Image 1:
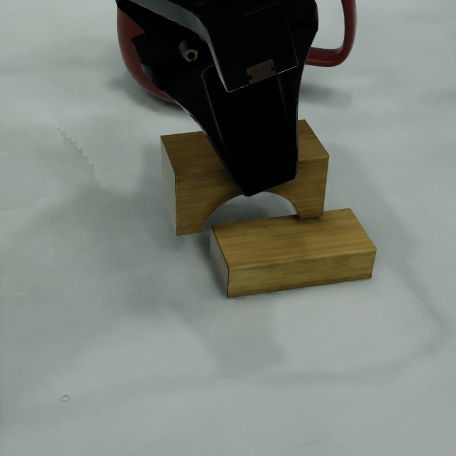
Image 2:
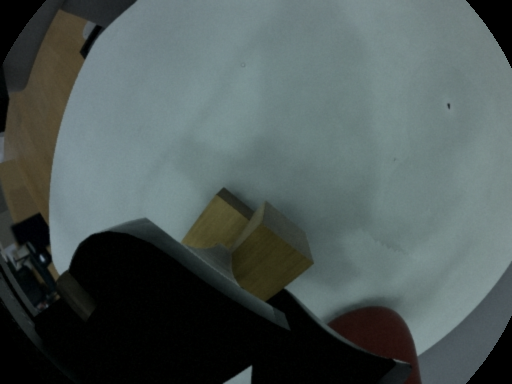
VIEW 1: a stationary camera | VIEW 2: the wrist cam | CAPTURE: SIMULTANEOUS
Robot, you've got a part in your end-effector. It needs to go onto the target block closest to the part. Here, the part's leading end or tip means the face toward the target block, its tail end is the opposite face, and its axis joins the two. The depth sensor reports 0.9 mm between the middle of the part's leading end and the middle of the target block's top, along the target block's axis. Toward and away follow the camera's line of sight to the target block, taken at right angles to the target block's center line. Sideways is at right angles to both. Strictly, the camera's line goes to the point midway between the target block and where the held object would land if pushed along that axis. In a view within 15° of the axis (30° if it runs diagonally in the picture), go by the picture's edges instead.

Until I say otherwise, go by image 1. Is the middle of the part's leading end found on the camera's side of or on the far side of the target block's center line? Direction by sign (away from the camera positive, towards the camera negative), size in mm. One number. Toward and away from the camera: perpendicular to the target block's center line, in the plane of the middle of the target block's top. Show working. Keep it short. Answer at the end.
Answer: Image 1: leading end at [241, 205], target block at [293, 236]
Image 2: leading end at [252, 252], target block at [208, 243]
Let g be the gap along the axis, d the offset away from image 1's camera, and s the offset to the right in image 1
s ≈ -21.0 mm
In image 1 it looks 9.7 mm out along the axis: 0.8 g + 0.6 d + 0.02 s = 9.7
In image 2 it looks 23.6 mm across the axis (right is positive): 0.9 d - 0.44 s = 23.6
Solving: g = 0.7 mm, d = 16.0 mm
So: +16.0
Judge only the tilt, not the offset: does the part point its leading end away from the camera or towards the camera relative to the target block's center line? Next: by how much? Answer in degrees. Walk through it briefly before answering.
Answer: If it were straight, the part would be seen about 55° from end-on
It's seen about 55° from end-on
Its tail end leans 55 - 55 = 0°
So: 0°
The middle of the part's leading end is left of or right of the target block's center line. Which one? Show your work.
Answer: Leading end at [241, 205], target block at [293, 236]
Gap along the axis ≈ 0.9 mm
Pushed straight on, it lands at [241, 207]
Its miss has a component of 54.1 px left
Scale that way ≈ 2.58 px/mm
Offset = 54.1 / 2.58 = 21.0 mm
So: left
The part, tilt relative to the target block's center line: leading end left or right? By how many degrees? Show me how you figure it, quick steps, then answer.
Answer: Leading end at [241, 205]
10 mm back along its center line: [242, 184]
If it were straight, that would be at [242, 184]
The difference has a component of 0.6 px left
At about 2.57 px/mm, that's 0.6 / 2.57 = 0.2 mm
Its tail end leans asin(0.2 / 10) = 1° that way, so its leading end points right
So: right, 1°
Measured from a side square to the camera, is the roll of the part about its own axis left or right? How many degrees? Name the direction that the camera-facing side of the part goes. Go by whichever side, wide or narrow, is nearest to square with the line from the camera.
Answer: right, 17°
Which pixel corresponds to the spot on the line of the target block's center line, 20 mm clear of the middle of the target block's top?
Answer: [298, 192]
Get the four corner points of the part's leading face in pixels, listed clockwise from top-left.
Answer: [161, 194], [299, 176], [323, 216], [176, 237]
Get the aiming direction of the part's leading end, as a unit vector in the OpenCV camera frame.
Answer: [-0.02, 0.80, 0.60]
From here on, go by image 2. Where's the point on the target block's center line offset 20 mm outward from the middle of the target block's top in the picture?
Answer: [195, 263]
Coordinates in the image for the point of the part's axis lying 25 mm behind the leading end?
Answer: [245, 281]
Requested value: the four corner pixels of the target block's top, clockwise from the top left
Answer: [215, 192], [257, 226], [203, 280], [170, 255]
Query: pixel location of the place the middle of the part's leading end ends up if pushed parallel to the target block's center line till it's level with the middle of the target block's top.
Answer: [252, 251]
